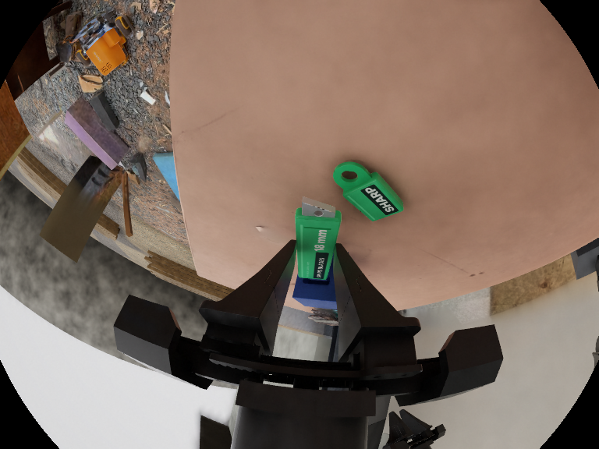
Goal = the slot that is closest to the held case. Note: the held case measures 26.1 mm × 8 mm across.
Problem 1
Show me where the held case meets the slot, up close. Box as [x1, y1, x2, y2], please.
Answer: [230, 190, 360, 320]
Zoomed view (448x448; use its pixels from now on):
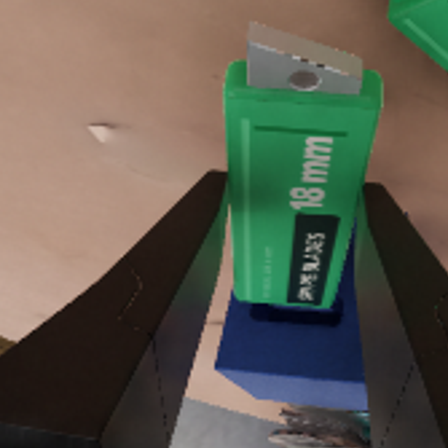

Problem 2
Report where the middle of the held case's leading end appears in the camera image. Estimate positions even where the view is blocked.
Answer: (284, 292)

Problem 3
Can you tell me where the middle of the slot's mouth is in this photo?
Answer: (296, 308)

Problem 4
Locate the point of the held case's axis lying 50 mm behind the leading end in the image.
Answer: (293, 203)

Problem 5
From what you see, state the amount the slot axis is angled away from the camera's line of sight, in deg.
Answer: 27 degrees

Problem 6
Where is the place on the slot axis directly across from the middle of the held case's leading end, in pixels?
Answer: (283, 294)

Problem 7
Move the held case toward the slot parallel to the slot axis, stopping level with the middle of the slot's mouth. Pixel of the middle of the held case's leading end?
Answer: (297, 307)

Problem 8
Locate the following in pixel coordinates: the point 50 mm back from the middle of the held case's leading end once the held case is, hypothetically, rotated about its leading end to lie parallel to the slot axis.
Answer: (209, 206)

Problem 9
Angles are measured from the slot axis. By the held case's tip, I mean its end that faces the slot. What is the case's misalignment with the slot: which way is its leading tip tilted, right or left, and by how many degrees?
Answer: Left, 20 degrees

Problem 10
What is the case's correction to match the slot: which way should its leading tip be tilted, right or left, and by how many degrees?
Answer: Right, 20 degrees

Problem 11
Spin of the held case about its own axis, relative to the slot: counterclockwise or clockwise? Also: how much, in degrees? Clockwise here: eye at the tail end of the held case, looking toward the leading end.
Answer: counterclockwise, 7 degrees

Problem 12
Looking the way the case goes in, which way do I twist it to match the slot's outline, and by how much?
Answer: Clockwise, 7°

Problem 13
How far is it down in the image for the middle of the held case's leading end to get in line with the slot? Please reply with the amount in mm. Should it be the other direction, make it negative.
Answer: 0.4
